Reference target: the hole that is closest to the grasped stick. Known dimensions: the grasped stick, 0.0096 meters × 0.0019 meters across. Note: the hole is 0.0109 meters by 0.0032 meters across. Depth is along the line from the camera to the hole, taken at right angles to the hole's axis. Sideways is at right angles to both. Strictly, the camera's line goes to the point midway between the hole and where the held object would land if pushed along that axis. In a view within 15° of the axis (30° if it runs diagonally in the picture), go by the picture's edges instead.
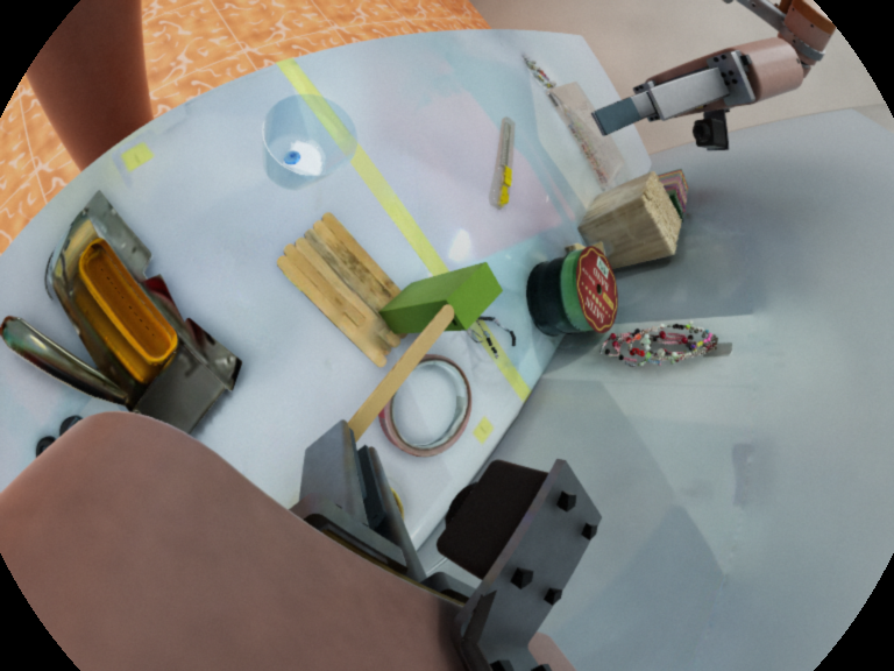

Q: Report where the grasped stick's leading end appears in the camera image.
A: (451,308)

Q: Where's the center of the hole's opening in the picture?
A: (451,318)

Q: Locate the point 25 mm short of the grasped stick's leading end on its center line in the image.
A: (427,339)

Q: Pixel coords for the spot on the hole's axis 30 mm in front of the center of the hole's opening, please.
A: (417,352)

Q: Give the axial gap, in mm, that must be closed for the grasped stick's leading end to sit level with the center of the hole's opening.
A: 0.7 mm

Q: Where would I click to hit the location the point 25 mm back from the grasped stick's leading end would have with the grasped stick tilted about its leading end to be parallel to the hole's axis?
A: (422,337)

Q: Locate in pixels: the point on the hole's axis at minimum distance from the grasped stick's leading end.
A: (451,319)

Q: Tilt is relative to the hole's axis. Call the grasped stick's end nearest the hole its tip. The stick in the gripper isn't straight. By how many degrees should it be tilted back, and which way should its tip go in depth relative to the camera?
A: 5.2°, tip toward the camera

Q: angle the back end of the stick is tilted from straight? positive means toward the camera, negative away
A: +5.2°

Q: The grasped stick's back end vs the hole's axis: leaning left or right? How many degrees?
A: 5.1° right

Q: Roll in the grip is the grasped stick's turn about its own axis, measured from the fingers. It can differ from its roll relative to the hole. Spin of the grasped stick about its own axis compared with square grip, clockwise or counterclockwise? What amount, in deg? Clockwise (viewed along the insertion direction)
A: Hard to tell from this view: probably between 24.0° clockwise and 8.0° counterclockwise. I'd look again from closer, or from another side.

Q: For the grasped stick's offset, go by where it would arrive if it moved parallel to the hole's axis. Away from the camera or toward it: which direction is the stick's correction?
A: Away from the camera.

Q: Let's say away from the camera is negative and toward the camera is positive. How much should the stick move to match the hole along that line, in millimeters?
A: -8.8 mm

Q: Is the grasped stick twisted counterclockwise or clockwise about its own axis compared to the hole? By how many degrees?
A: Can't tell exactly from this view: probably between 34.0° clockwise and 3.0° clockwise. I'd look again from closer, or from another side.
